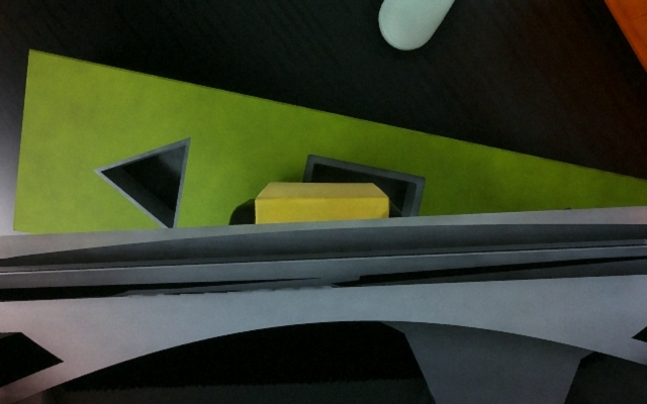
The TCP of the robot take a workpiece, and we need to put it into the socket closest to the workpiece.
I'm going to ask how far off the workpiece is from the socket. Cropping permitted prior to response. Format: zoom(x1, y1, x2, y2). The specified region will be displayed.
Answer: zoom(180, 20, 540, 380)
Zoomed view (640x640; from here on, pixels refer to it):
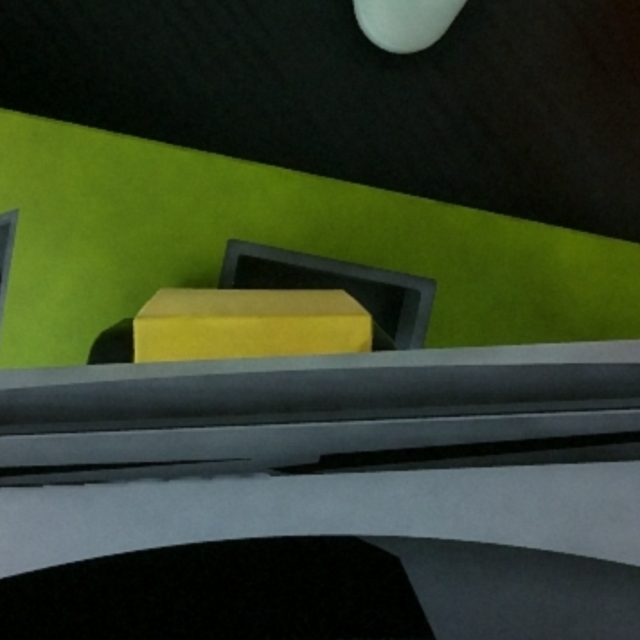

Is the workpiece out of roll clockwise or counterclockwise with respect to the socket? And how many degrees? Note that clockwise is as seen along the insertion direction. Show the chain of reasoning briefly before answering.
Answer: Across its leading end, its midline runs from (160, 378) to (347, 379)
Matched to the socket, that would run from (161, 360) to (344, 397)
So it's rolled about 11° counterclockwise
Answer: Counterclockwise, 11 degrees

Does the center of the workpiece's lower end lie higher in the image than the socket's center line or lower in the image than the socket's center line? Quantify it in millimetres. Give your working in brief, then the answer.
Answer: Leading end at (253, 378), socket at (312, 362)
Gap along the axis ≈ 3.3 mm
Pushed straight in, it lands at (254, 374)
Its miss has a component of 12.3 px down in the image
Scale that way ≈ 5.23 px/mm
Offset = 12.3 / 5.23 = 2.4 mm
Answer: Lower, 2.4 mm
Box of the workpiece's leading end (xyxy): [159, 287, 349, 466]
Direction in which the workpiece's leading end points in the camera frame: [-0.01, -0.16, 0.99]
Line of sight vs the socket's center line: 13 degrees
